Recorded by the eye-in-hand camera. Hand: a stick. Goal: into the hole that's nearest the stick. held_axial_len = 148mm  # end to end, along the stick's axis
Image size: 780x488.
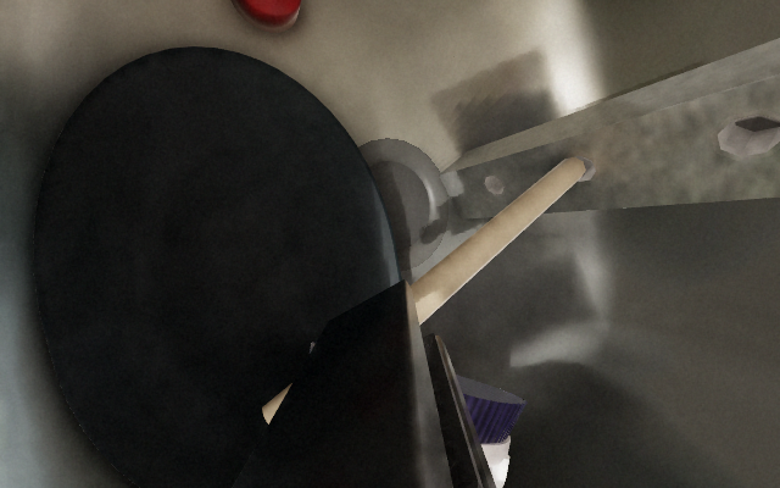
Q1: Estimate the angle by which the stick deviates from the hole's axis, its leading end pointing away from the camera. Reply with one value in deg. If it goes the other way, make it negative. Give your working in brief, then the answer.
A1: Leading end at (572, 168)
50 mm back along its center line: (508, 224)
If it were straight, that would be at (509, 236)
The difference has a component of 8.3 px toward the camera
At about 1.65 px/mm, that's 8.3 / 1.65 = 5.0 mm
Its tail end leans asin(5.0 / 50) = 6° that way, so its leading end points away from the camera
=> 6
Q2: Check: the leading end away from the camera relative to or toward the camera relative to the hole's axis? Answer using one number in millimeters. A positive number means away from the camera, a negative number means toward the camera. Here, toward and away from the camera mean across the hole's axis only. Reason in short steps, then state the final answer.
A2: Leading end at (572, 168), hole at (579, 169)
Gap along the axis ≈ 1.8 mm
Pushed straight in, it lands at (574, 166)
Its miss has a component of 0.5 px away from the camera
Scale that way ≈ 2.03 px/mm
Offset = 0.5 / 2.03 = 0.2 mm
=> 0.2
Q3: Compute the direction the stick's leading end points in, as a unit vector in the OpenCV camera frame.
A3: [0.74, -0.53, 0.42]
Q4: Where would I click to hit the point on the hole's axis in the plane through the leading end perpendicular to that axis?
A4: (577, 171)
